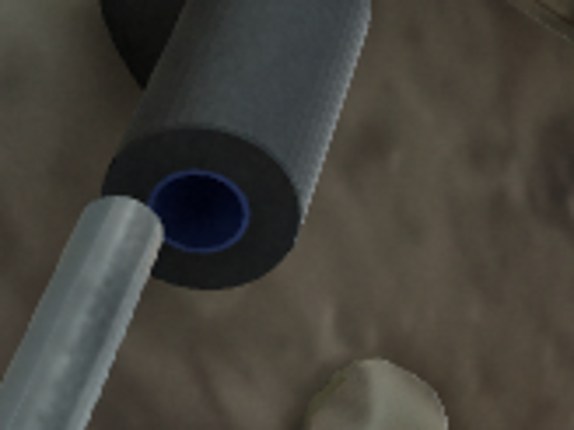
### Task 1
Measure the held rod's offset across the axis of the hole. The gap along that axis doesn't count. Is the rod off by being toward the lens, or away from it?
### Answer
Toward the lens, 5 mm.
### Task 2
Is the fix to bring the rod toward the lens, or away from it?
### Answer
Away from the lens, 5 mm.
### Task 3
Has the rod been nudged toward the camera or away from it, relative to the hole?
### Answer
Toward it
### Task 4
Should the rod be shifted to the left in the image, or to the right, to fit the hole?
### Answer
It should be shifted to the right.
